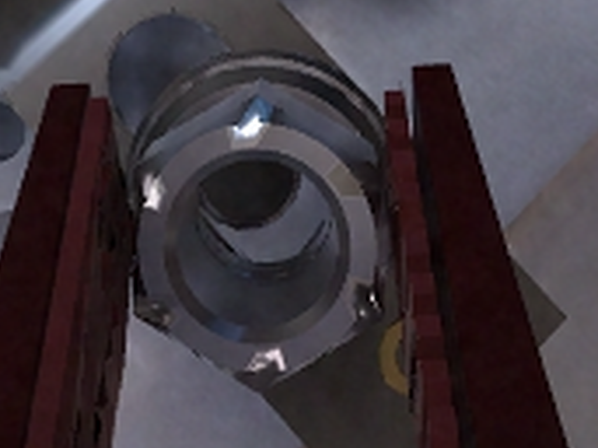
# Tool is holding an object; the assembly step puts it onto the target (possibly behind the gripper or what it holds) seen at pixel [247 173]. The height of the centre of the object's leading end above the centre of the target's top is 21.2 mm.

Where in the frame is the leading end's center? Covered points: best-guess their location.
(264, 192)
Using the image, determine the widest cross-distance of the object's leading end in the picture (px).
294
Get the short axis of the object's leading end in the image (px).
281
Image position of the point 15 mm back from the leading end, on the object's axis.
(260, 221)
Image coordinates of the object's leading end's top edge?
(263, 48)
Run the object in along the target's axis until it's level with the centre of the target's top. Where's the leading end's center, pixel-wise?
(248, 172)
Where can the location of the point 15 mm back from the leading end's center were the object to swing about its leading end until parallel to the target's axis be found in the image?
(279, 210)
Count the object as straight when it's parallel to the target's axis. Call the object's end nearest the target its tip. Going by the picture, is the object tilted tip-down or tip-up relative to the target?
tip-up
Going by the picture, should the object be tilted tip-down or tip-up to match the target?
tip-down
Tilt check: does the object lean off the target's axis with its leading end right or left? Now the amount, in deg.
8 degrees right
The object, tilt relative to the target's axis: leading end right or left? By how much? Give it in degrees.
8 degrees right
